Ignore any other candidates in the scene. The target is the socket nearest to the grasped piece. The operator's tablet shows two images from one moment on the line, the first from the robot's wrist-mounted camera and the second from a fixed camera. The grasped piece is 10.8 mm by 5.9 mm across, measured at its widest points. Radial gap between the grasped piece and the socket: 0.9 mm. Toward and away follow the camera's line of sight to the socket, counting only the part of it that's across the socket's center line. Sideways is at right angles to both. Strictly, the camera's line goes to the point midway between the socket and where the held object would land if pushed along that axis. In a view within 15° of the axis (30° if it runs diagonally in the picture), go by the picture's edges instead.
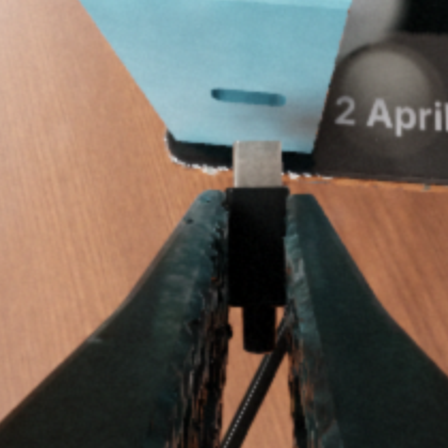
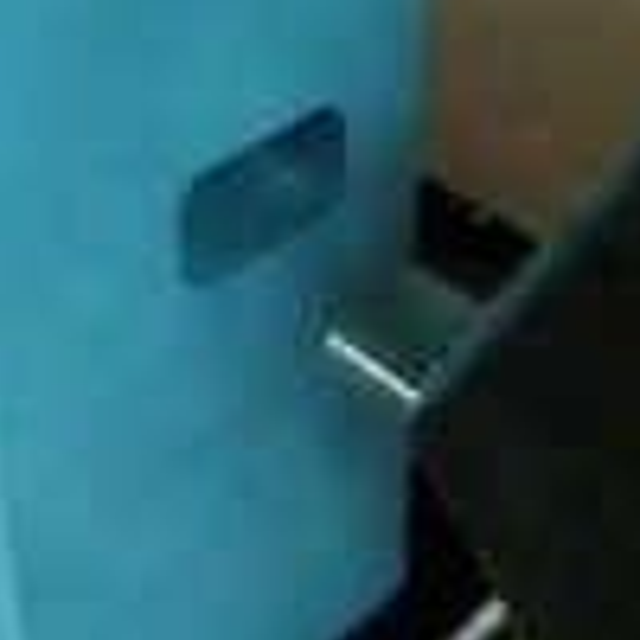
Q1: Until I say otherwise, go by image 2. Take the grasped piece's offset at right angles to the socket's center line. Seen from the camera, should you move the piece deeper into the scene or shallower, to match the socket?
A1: Shallower
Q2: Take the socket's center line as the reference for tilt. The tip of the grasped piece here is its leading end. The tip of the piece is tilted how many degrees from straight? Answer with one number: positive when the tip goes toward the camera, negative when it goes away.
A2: +9°
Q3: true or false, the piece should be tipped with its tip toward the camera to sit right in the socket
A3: false
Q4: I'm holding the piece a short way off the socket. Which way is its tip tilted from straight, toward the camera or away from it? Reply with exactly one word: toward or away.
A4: toward
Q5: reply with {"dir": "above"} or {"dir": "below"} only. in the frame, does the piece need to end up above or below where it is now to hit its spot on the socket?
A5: {"dir": "above"}
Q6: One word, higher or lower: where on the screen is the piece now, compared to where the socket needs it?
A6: lower
